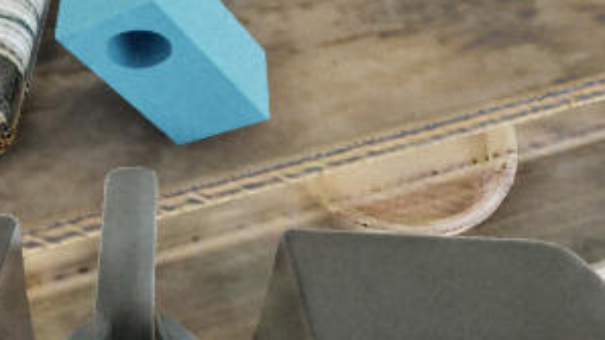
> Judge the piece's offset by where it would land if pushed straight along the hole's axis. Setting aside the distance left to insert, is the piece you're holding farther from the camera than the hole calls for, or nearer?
Farther
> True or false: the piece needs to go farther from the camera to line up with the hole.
False
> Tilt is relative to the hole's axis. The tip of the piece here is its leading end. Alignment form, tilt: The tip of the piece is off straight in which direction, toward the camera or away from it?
The tip is off straight by 9° toward the camera.
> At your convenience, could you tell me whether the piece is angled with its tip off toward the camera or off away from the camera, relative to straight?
Toward
